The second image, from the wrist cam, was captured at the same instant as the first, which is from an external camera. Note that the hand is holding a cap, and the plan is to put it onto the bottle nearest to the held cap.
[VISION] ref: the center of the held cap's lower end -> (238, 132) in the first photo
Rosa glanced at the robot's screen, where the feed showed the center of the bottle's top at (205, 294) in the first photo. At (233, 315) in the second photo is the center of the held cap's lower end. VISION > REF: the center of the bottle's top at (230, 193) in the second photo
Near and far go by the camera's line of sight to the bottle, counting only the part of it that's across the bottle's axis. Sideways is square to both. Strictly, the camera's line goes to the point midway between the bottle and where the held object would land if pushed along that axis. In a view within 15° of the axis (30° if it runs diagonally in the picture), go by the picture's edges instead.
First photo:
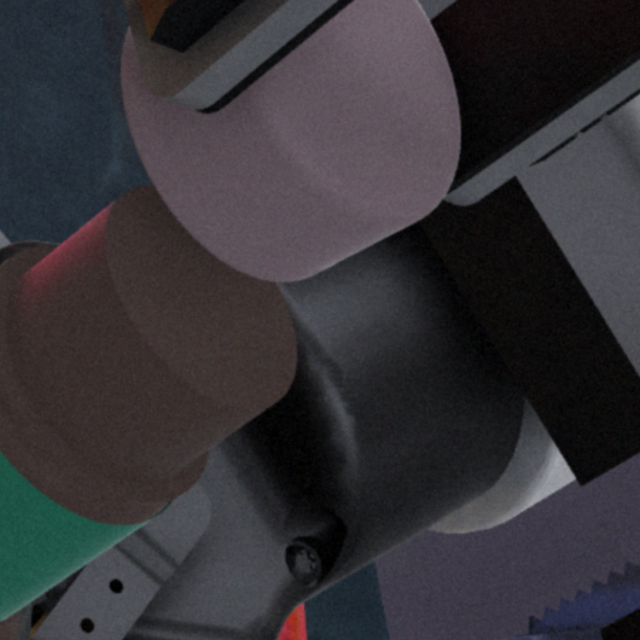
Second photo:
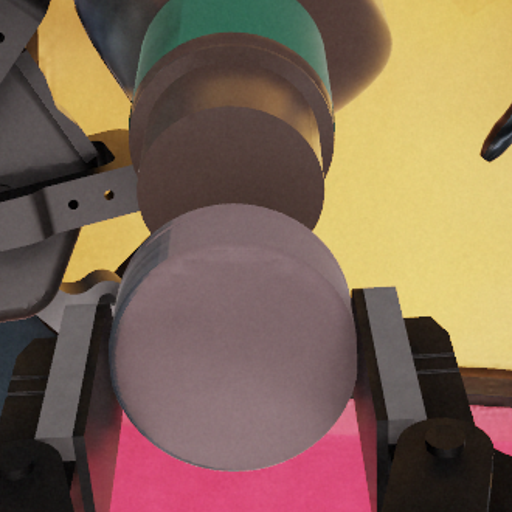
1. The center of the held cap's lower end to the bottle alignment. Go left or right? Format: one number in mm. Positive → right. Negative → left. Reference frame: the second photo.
-0.4
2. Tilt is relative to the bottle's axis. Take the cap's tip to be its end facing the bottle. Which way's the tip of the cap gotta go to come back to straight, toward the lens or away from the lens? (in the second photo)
Toward
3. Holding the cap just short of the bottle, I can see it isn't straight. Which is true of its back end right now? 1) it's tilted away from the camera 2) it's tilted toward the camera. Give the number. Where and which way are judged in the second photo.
2
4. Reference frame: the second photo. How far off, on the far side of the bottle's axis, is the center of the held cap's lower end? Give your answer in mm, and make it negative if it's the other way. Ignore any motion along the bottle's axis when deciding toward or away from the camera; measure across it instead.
17.0
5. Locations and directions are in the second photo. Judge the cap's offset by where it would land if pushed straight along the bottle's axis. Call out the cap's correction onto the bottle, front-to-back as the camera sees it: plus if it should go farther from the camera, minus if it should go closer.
-17.0 mm
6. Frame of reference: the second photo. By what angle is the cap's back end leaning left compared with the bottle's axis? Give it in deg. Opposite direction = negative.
0.4
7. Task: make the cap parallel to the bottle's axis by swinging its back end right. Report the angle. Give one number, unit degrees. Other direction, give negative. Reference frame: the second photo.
0.4
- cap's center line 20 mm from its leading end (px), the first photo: (358, 65)
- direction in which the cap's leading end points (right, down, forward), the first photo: [-0.70, 0.28, 0.66]
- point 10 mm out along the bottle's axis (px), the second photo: (230, 222)
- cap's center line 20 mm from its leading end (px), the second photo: (233, 364)
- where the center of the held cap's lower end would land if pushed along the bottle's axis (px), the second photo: (233, 280)
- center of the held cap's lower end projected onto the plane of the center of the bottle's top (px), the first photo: (178, 181)
